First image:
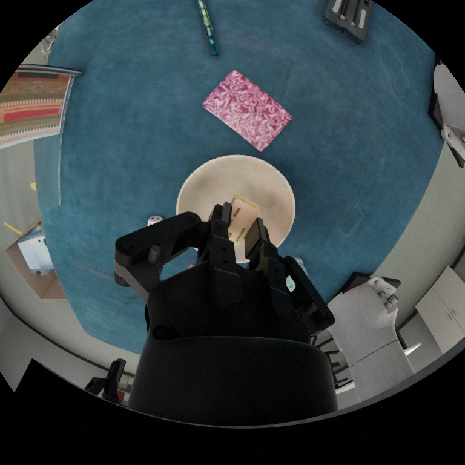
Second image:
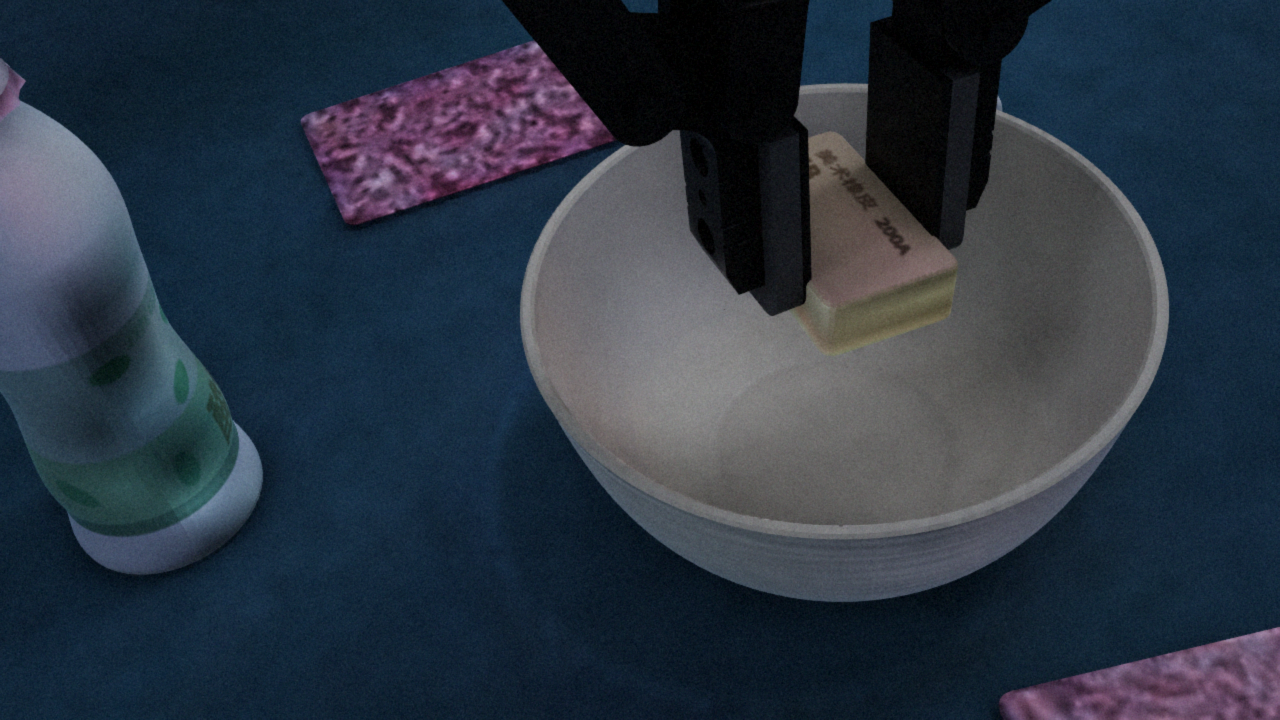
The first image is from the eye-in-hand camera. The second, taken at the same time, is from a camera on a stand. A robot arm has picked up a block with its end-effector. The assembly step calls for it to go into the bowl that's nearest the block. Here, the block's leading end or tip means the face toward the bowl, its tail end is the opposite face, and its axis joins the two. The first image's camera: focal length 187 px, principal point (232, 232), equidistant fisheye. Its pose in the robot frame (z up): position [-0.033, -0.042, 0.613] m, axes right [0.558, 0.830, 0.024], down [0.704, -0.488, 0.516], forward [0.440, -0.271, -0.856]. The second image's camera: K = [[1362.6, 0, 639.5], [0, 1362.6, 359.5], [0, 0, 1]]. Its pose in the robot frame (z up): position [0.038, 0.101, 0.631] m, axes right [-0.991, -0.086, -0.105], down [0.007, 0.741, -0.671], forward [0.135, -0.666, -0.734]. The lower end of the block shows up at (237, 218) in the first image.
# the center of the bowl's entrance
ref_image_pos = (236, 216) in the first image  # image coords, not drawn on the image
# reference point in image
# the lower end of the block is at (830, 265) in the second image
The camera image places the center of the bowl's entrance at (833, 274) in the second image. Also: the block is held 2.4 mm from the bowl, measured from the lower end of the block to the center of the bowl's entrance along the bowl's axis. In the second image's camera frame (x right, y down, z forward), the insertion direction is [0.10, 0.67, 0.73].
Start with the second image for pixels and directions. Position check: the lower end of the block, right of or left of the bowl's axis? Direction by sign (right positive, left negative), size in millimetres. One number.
-1
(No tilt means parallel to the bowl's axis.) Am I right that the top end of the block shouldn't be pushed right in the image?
Yes
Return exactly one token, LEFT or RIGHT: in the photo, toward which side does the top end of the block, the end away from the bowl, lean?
RIGHT
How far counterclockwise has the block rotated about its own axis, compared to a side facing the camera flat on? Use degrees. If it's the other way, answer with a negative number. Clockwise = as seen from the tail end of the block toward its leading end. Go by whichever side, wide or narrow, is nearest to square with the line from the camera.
32.0
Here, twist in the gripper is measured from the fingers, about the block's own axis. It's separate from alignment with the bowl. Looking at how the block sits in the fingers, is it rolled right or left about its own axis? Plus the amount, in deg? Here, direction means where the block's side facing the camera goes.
left, 0.1 degrees
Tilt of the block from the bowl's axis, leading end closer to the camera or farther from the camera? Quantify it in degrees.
closer, 0.8 degrees
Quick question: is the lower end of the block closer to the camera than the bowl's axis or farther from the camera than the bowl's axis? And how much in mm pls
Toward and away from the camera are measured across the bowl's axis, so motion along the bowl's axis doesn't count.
0 mm
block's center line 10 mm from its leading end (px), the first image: (237, 222)
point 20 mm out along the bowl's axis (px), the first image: (237, 227)
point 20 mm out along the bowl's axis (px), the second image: (833, 190)
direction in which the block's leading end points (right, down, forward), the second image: [0.05, 0.68, 0.73]
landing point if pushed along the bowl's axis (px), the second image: (830, 275)
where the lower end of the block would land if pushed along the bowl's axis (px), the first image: (237, 217)
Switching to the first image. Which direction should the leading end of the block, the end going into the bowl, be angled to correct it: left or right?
left
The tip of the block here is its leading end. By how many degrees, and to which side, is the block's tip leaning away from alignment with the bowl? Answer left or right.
2.0 degrees, right
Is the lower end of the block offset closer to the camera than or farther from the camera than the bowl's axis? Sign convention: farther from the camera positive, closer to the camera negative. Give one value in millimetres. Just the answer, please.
0
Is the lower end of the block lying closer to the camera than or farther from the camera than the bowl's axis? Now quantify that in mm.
0 mm
